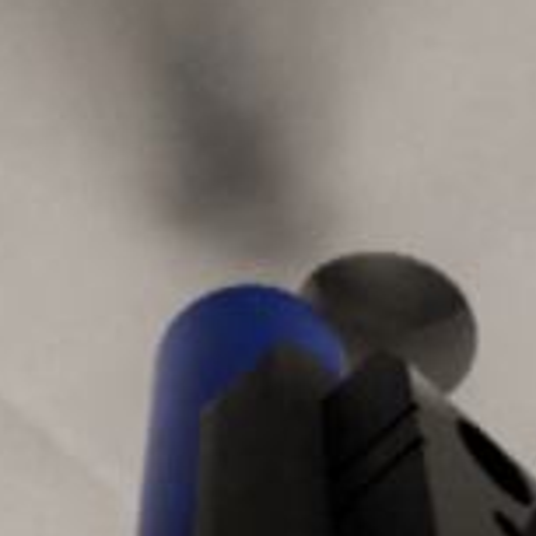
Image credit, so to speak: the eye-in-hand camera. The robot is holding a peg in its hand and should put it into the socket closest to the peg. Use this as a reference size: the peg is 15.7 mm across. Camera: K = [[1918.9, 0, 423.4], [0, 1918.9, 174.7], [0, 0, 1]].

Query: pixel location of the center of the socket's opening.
[381, 334]

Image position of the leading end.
[250, 370]

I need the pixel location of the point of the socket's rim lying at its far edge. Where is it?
[361, 411]

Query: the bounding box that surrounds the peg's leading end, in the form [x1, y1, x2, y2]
[153, 282, 345, 455]

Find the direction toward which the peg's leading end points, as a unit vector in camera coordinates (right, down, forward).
[-0.09, -0.34, 0.94]

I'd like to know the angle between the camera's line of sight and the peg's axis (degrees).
26°

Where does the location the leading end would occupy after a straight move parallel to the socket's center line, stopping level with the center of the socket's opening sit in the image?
[271, 296]

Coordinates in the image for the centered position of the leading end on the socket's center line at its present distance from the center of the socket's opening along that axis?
[367, 410]

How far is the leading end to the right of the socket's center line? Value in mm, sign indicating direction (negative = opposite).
-10.2

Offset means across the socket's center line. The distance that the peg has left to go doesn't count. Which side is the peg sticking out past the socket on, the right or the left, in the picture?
left

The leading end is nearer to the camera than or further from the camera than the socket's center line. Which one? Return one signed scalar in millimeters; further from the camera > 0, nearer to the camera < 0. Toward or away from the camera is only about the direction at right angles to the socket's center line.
-1.3

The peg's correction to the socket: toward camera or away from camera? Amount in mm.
Away from camera, 1.3 mm.

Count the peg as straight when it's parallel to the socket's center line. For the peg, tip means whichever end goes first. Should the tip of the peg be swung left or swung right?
It should be swung right.

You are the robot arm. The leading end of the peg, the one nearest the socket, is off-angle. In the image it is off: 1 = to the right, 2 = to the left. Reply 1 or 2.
2

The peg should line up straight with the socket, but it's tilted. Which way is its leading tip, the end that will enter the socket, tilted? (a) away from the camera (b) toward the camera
a

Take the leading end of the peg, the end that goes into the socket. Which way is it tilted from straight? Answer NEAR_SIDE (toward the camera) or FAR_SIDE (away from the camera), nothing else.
FAR_SIDE
